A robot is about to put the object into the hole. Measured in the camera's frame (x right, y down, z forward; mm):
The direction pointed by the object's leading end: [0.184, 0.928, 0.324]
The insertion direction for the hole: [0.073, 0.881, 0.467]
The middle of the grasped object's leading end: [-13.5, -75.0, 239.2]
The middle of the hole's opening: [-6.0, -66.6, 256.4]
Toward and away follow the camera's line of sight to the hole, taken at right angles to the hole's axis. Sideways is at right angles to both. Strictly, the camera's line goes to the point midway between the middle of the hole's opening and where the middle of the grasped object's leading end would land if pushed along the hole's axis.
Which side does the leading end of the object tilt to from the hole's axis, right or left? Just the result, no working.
Right
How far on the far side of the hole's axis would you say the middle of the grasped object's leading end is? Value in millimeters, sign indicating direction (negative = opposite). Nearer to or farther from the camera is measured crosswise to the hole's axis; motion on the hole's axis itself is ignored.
-11
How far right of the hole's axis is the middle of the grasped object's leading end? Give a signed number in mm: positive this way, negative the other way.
-7
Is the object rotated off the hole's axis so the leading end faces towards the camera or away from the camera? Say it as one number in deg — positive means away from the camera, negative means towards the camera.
-9
